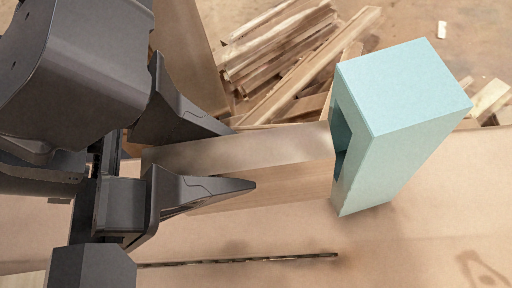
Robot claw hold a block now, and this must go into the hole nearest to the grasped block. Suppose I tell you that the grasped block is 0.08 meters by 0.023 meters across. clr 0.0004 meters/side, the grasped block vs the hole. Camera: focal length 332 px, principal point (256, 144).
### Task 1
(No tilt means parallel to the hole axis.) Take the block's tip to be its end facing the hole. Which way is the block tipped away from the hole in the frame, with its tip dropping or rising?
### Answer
dropping
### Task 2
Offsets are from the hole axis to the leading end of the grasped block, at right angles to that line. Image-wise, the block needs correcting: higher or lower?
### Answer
Higher
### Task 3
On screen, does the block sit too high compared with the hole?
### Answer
No
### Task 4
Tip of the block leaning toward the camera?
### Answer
Yes
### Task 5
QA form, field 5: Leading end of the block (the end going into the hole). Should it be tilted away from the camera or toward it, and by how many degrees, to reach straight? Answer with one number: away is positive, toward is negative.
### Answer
6.7°
